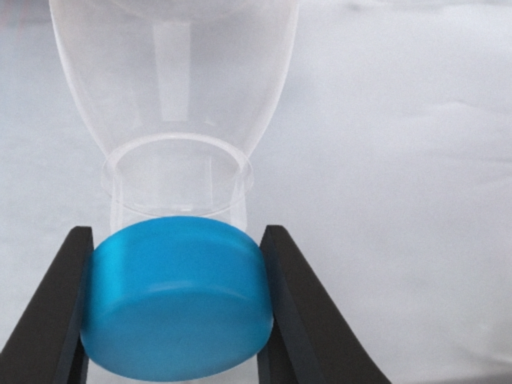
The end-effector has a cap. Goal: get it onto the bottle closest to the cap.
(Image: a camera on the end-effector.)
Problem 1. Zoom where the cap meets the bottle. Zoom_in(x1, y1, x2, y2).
zoom_in(40, 74, 350, 384)
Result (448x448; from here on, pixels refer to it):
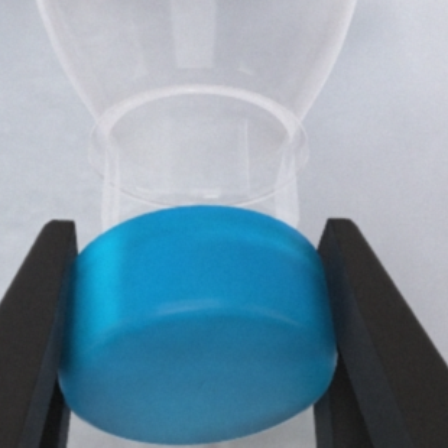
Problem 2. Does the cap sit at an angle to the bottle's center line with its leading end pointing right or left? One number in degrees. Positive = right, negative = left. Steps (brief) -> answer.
Leading end at (198, 287)
10 mm back along its center line: (201, 355)
If it were straight, that would be at (198, 364)
The difference has a component of 3.0 px right
At about 8.36 px/mm, that's 3.0 / 8.36 = 0.4 mm
Its rear end leans asin(0.4 / 10) = 2° that way, so its leading end points left
So: -2
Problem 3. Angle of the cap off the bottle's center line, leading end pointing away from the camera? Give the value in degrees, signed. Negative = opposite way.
13
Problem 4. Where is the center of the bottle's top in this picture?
(201, 235)
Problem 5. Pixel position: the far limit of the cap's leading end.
(199, 354)
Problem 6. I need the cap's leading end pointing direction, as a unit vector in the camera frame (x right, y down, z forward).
[-0.14, -0.71, 0.69]
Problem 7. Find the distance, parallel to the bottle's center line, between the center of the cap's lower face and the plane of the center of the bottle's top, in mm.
7.5 mm
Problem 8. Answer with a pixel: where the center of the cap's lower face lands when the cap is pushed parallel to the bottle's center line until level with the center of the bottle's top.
(198, 235)
